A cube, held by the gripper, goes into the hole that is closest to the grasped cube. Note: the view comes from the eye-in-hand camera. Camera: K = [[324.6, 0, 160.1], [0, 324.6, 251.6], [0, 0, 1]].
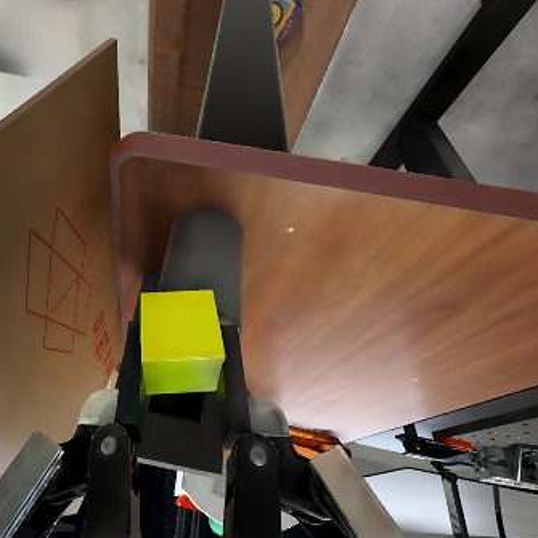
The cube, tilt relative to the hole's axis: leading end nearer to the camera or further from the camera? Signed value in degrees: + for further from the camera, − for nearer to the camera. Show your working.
If it were straight, the cube would be seen about 21° from end-on
It's seen about 26° from end-on
Its rear end leans 26 - 21 = 5° further from the camera, so its leading end points nearer to the camera
Final answer: -5
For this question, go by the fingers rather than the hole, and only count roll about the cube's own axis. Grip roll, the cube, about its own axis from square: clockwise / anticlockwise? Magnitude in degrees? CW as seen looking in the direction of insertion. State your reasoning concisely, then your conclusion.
Across its leading end, its midline runs from [145, 361] to [211, 357]
Square in the fingers, that would run from [145, 357] to [211, 361]
So it's rolled about 6° anticlockwise
Final answer: 6° anticlockwise
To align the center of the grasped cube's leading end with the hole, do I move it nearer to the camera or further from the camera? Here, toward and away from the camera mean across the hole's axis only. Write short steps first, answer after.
Leading end at [178, 359], hole at [177, 386]
Gap along the axis ≈ 47.6 mm
Pushed straight in, it lands at [176, 391]
Its miss has a component of 5.2 px nearer to the camera
Scale that way ≈ 1.89 px/mm
Offset = 5.2 / 1.89 = 2.8 mm
Final answer: further
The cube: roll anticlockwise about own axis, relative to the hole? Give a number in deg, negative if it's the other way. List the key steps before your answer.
Across its leading end, its midline runs from [145, 361] to [211, 357]
Matched to the hole, that would run from [145, 354] to [211, 364]
So it's rolled about 13° anticlockwise
Final answer: +13
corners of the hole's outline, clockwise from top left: [155, 355], [207, 363], [202, 422], [144, 411]
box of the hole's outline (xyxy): [144, 355, 207, 422]
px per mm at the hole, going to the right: 1.8
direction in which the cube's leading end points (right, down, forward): [0.02, 0.69, 0.72]
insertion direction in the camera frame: [0.02, 0.63, 0.78]
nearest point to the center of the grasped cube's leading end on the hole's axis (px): [179, 353]
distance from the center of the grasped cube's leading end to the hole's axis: 2.8 mm
